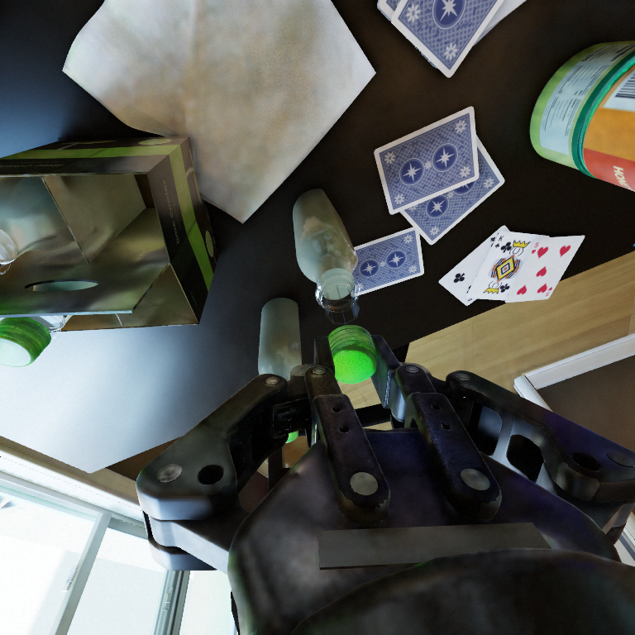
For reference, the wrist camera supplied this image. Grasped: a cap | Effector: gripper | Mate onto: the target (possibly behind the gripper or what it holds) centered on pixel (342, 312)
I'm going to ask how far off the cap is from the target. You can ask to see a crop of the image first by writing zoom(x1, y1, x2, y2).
zoom(300, 280, 410, 390)
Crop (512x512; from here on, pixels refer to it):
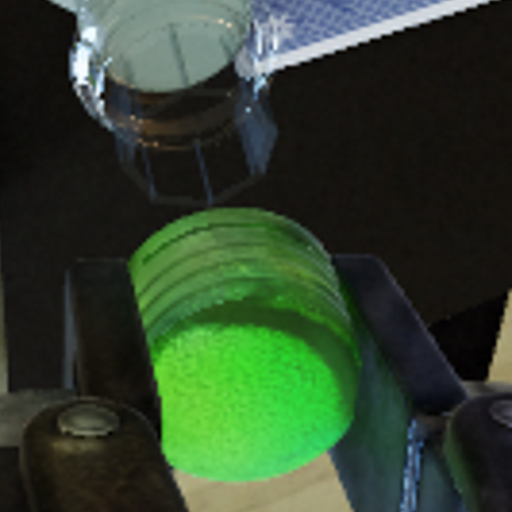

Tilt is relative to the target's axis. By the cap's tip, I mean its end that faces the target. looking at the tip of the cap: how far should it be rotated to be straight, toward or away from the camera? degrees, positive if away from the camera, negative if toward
-8°

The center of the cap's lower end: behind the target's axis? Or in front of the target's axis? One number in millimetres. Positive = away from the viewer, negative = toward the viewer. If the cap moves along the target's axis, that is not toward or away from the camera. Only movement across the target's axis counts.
+1.6

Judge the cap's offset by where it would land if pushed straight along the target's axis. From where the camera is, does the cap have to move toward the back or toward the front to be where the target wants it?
front
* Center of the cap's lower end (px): (224, 299)
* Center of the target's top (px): (199, 148)
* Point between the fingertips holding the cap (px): (220, 333)
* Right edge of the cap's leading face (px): (334, 272)
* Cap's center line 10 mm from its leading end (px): (237, 353)
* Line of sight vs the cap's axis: 37°
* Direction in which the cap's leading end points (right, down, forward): [-0.06, -0.51, 0.86]
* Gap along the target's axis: 26.0 mm
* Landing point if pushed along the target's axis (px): (189, 160)
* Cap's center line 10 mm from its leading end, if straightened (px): (240, 362)
